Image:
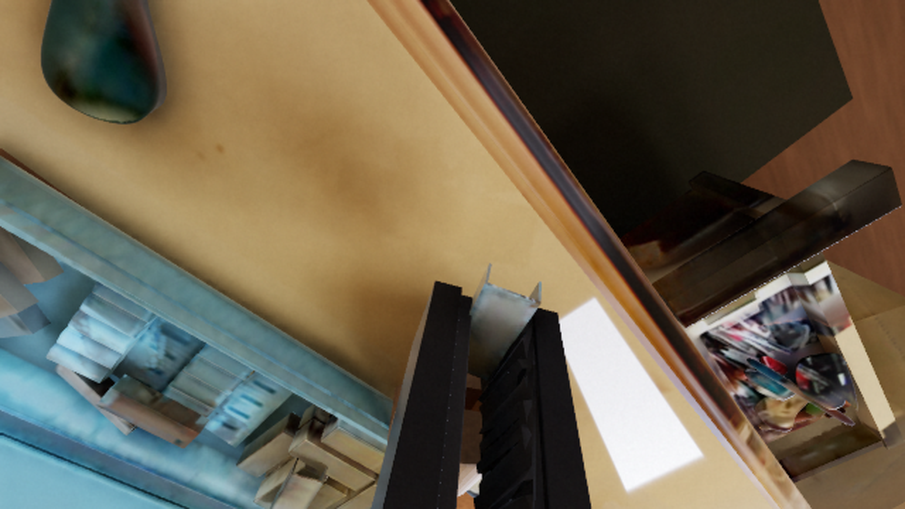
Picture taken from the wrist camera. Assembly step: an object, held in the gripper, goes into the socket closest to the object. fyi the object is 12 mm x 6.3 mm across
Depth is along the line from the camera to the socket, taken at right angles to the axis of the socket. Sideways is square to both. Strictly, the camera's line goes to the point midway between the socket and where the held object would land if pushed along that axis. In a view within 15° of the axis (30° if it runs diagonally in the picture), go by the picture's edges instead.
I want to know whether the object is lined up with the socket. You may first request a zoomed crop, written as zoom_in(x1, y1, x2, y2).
zoom_in(360, 240, 540, 420)
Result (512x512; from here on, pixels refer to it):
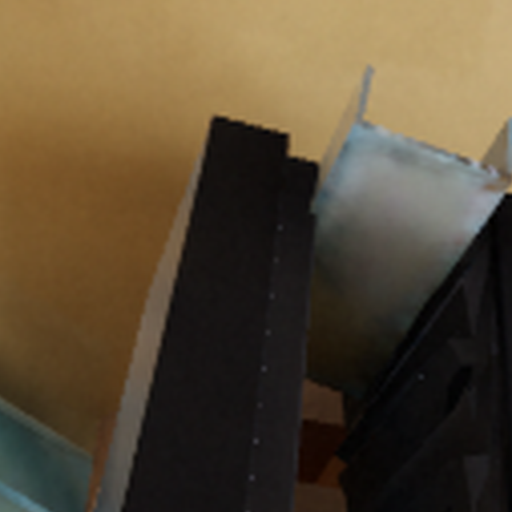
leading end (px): (305, 348)
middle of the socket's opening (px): (296, 449)
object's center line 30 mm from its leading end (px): (422, 147)
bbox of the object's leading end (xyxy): [237, 299, 369, 399]
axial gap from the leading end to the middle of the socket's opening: 18.7 mm
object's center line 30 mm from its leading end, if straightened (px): (417, 143)
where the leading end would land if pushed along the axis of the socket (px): (255, 437)
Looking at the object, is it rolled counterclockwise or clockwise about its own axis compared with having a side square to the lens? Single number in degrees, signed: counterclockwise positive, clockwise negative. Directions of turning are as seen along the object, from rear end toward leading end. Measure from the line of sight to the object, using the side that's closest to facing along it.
+16
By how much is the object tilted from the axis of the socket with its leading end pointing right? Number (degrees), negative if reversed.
-1
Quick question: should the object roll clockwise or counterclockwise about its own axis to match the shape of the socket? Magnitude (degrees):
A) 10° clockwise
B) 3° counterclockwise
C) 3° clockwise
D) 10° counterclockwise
D
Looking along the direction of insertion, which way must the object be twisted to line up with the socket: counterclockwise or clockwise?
counterclockwise
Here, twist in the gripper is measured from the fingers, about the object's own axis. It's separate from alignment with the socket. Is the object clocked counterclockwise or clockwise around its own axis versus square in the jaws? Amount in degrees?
clockwise, 7°
